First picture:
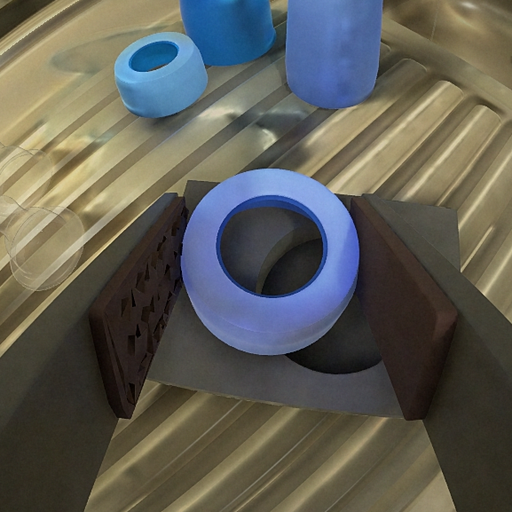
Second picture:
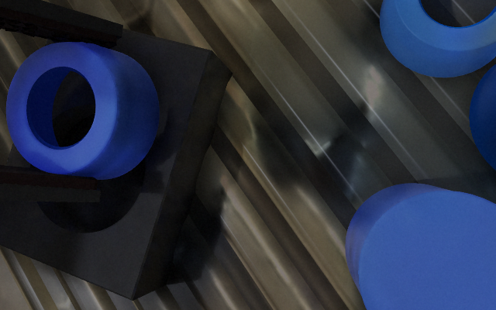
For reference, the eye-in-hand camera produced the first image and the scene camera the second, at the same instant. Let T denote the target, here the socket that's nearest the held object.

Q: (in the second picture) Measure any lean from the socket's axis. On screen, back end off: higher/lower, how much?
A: Lower, 5°
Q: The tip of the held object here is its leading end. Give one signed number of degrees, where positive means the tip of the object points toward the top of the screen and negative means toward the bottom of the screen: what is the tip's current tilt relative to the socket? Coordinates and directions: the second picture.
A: 5
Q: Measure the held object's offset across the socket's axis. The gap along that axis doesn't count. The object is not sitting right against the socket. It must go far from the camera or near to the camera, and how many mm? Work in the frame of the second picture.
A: Far from the camera, by 3 mm.
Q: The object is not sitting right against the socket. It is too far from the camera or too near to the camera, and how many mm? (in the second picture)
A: Too near to the camera, by 3 mm.
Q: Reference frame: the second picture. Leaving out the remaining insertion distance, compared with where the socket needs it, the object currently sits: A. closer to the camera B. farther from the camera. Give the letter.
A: A
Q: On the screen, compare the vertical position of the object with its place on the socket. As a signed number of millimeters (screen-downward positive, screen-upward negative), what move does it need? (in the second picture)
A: +19 mm
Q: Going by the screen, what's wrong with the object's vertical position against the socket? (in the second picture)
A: It's high
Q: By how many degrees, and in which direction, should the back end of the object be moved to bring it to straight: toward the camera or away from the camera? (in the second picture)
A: 2°, toward the camera
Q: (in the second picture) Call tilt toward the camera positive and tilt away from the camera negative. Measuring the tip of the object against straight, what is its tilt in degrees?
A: +2°
